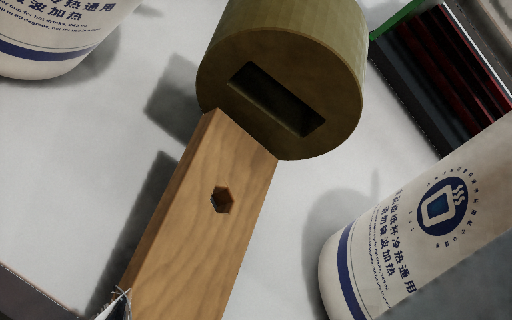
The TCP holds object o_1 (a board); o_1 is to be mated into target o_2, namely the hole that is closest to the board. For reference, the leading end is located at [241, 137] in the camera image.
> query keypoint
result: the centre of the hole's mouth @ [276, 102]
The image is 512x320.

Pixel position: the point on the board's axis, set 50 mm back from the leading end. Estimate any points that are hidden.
[177, 289]
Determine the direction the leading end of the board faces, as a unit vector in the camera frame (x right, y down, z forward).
[0.30, -0.77, 0.57]
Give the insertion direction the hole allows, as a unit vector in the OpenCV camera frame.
[0.19, -0.71, 0.68]
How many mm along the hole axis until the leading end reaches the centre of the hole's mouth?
8.3 mm
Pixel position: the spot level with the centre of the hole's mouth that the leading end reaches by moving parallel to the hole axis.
[247, 119]
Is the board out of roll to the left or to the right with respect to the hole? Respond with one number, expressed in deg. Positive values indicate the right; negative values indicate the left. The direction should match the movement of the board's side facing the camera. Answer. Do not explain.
7
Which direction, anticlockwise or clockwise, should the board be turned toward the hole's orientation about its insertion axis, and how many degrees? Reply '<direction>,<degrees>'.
anticlockwise,7
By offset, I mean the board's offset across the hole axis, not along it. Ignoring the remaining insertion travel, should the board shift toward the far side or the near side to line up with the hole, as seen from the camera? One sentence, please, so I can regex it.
It should shift toward the near side.
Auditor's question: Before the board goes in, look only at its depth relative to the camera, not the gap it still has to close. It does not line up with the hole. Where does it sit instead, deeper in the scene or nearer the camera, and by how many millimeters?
Deeper in the scene, 10.0 mm
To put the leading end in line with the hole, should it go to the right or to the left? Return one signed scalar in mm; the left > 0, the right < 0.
-7.1
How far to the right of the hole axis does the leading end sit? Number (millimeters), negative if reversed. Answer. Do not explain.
-7.1
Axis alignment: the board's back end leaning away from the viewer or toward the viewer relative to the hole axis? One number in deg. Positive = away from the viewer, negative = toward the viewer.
8
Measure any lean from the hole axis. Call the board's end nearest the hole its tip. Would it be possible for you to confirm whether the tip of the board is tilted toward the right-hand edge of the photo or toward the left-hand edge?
It is tilted toward the right-hand edge.
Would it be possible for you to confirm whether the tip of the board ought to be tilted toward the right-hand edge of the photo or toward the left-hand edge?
It ought to be tilted toward the left-hand edge.
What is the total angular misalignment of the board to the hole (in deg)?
10°
